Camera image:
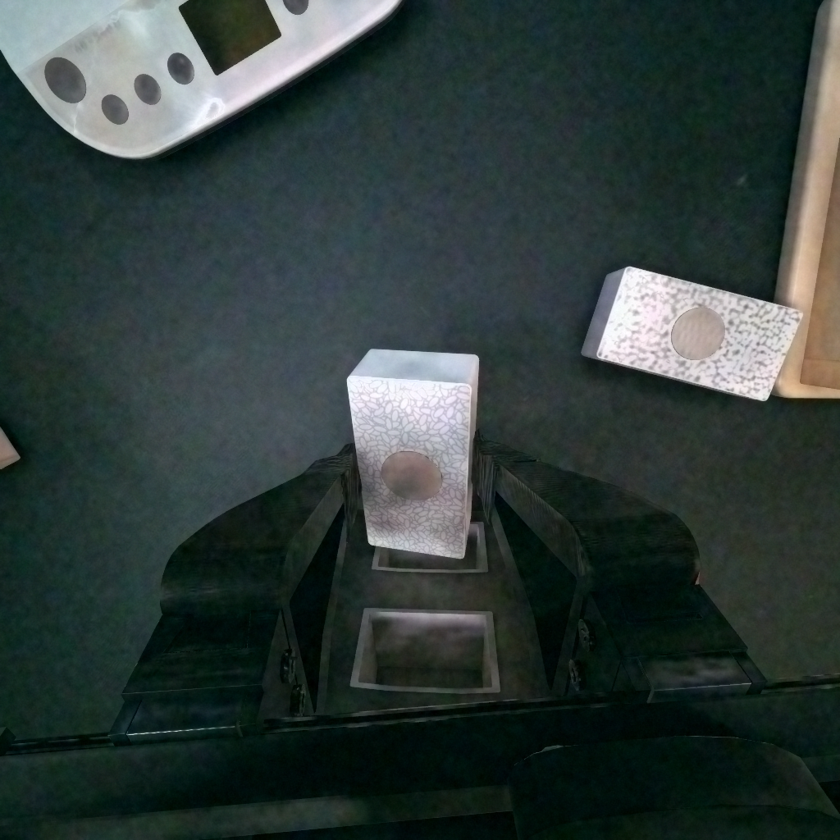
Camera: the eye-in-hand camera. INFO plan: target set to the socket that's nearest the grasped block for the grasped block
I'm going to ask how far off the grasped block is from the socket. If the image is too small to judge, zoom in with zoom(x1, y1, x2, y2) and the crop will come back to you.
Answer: zoom(290, 340, 590, 640)
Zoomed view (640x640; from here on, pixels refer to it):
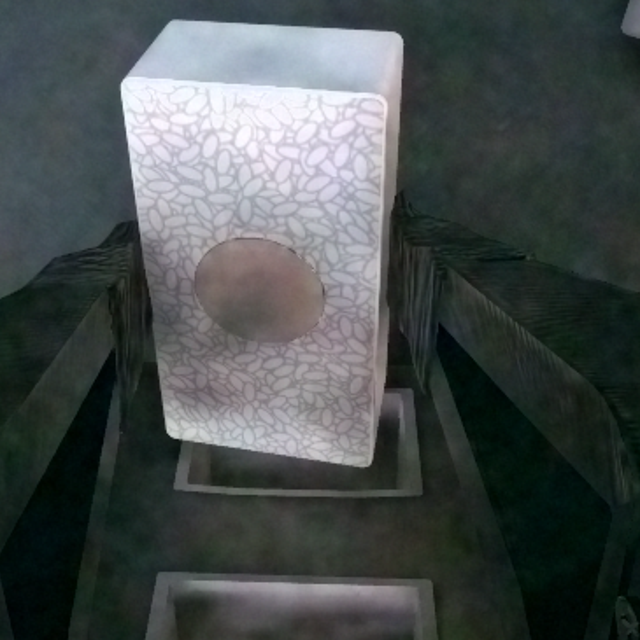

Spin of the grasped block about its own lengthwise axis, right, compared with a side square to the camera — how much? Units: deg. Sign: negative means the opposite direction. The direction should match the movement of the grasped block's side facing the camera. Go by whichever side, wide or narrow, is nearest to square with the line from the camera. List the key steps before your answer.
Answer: Across its leading end, its midline runs from x=184, y=396 to x=378, y=423
Square to the camera, that would run from x=180, y=414 to x=378, y=405
So it's rolled about 14° left
So: -14

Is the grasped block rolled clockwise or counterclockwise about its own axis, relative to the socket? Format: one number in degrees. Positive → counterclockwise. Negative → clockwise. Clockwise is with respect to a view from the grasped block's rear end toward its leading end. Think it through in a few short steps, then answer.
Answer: Across its leading end, its midline runs from x=184, y=396 to x=378, y=423
Matched to the socket, that would run from x=181, y=408 to x=379, y=411
So it's rolled about 9° clockwise
So: -9

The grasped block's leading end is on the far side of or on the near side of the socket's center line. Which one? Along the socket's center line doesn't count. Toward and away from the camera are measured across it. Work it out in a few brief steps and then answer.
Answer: Leading end at x=279, y=409, socket at x=299, y=437
Gap along the axis ≈ 4.5 mm
Pushed straight in, it lands at x=280, y=427
Its miss has a component of 10.8 px to the far side
Scale that way ≈ 4.16 px/mm
Offset = 10.8 / 4.16 = 2.6 mm
So: Far side

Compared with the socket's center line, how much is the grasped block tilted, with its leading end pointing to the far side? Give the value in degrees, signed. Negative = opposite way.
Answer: 1

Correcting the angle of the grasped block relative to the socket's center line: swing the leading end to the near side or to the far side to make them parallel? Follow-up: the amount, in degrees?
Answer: 1 degree to the near side

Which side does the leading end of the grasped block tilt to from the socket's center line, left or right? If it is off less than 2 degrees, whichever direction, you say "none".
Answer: none

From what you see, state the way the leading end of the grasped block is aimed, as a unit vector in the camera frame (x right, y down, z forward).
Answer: [0.03, 0.85, 0.53]

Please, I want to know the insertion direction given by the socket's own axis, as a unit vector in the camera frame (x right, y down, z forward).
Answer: [0.03, 0.86, 0.51]

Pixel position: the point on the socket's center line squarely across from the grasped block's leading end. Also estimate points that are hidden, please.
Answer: x=299, y=419
